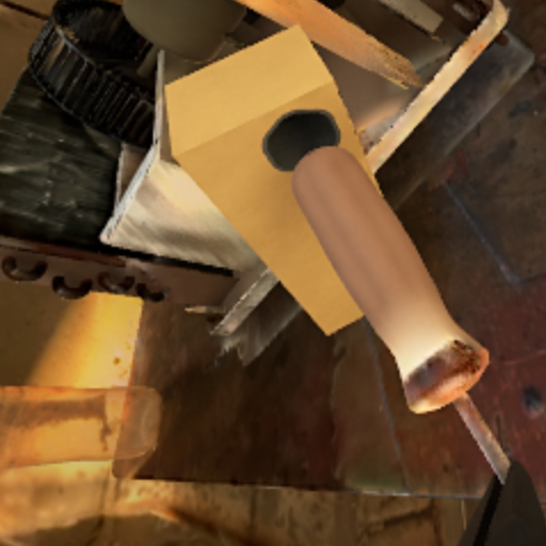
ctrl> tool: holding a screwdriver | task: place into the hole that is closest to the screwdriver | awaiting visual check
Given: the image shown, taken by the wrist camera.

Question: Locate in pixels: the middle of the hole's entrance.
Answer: [302, 141]
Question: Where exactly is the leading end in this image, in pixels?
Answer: [315, 161]
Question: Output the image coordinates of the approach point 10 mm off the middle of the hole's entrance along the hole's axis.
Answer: [308, 154]
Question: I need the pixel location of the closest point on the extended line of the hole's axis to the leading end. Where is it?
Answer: [312, 163]
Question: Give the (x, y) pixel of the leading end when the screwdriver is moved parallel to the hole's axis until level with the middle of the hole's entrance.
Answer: [305, 138]
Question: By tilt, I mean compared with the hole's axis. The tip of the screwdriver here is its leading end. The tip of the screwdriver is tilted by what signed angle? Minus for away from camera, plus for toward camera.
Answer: +16.8°
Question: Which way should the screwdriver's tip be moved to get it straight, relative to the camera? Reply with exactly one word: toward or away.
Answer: away
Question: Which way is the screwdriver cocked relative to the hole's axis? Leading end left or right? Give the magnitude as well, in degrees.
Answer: Left, 6.2°
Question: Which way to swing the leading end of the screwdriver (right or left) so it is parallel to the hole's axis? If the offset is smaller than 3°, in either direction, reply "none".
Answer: Right
